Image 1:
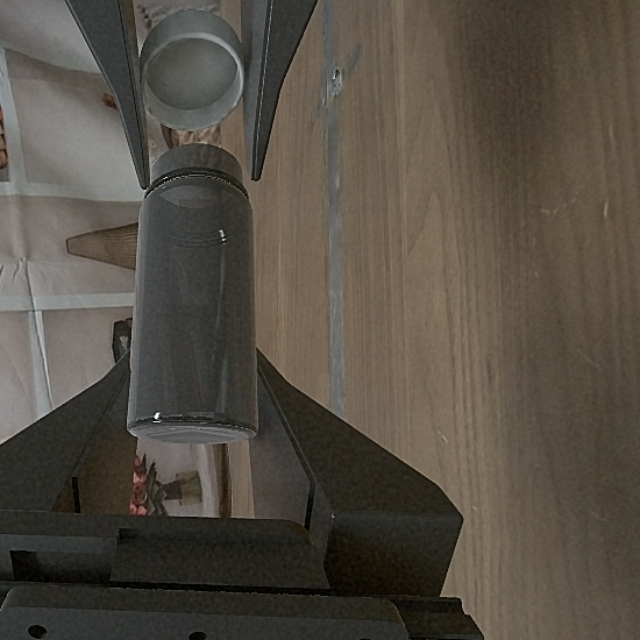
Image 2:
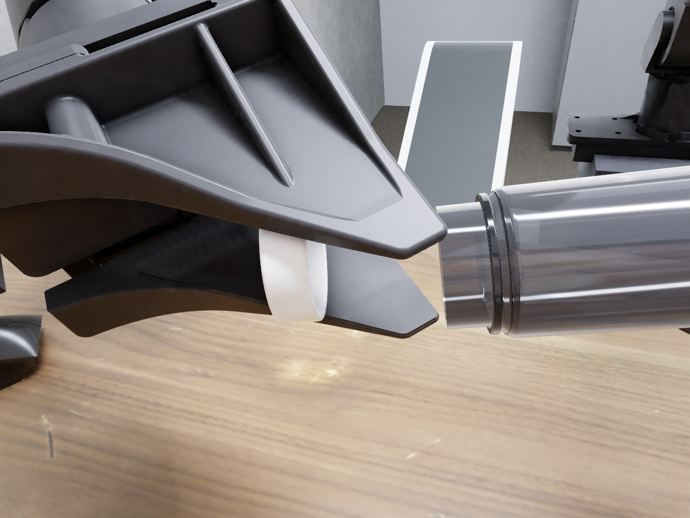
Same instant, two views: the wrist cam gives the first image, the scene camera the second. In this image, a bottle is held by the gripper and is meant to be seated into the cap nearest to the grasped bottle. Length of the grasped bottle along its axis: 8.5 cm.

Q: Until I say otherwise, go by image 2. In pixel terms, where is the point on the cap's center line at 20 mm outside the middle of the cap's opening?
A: (394, 246)

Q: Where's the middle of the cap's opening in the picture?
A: (317, 252)

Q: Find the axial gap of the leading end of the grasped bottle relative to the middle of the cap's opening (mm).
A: 31.0 mm

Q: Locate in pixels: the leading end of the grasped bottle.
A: (441, 267)

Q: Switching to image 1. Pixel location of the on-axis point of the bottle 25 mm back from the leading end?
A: (195, 244)

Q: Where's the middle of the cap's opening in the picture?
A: (192, 88)

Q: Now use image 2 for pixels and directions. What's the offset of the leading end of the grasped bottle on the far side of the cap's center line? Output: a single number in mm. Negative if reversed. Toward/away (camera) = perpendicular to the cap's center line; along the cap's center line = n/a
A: -4.8

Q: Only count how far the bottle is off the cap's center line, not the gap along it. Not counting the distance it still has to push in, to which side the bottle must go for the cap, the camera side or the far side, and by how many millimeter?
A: To the far side, 4.8 mm.

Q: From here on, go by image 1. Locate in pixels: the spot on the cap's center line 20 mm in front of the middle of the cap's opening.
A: (195, 133)

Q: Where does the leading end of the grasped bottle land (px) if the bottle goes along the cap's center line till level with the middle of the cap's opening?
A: (191, 108)

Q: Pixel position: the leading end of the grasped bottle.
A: (196, 178)

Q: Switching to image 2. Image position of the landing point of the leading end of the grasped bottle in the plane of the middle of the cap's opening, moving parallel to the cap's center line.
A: (316, 276)

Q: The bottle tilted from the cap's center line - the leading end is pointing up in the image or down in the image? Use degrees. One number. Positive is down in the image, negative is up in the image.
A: 0.6

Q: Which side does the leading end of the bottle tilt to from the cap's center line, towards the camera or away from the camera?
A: away

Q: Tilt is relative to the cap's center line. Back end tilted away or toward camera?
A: toward

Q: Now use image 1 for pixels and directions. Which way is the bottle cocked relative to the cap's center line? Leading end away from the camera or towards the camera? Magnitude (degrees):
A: towards, 1.9°

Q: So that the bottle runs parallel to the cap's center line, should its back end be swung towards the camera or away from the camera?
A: towards

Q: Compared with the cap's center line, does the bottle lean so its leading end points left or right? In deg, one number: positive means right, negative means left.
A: 4.3

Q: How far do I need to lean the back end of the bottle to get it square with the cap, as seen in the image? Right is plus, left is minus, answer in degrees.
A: 4.3°
